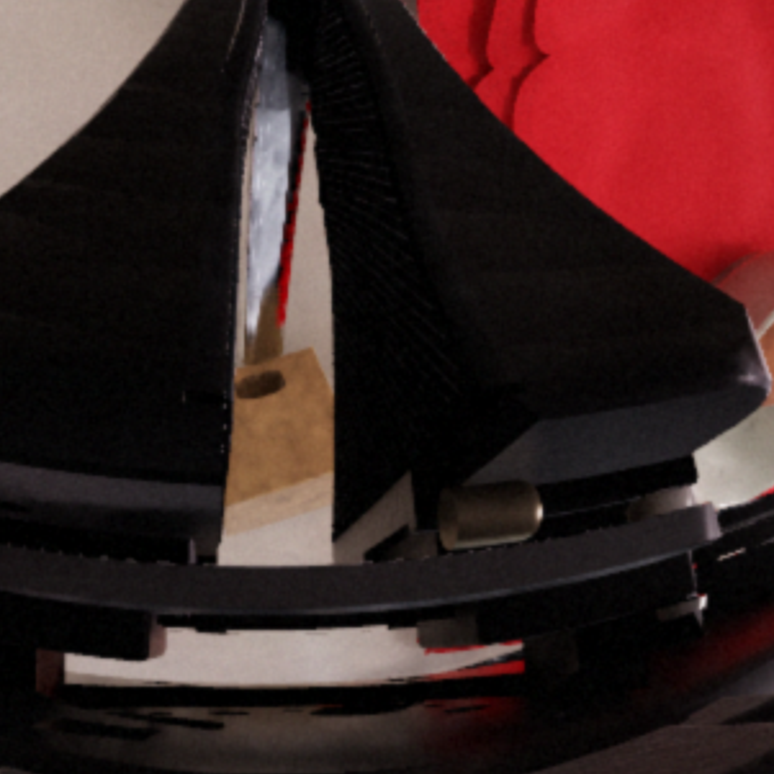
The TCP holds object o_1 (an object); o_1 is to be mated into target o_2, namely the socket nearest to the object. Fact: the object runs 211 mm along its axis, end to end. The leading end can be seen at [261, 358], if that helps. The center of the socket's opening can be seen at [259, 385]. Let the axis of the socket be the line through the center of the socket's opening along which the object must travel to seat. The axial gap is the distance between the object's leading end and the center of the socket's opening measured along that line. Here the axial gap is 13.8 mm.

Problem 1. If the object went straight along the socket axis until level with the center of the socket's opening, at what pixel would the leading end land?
[260, 379]

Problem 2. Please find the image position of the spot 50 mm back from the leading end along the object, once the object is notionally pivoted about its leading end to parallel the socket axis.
[268, 251]

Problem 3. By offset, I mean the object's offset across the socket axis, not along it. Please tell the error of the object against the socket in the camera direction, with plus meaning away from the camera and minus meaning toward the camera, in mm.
+1.8 mm

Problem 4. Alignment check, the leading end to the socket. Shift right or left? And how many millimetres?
0.0 mm

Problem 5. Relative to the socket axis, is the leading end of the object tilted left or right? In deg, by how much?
left, 1°

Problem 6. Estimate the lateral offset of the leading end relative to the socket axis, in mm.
1.8 mm
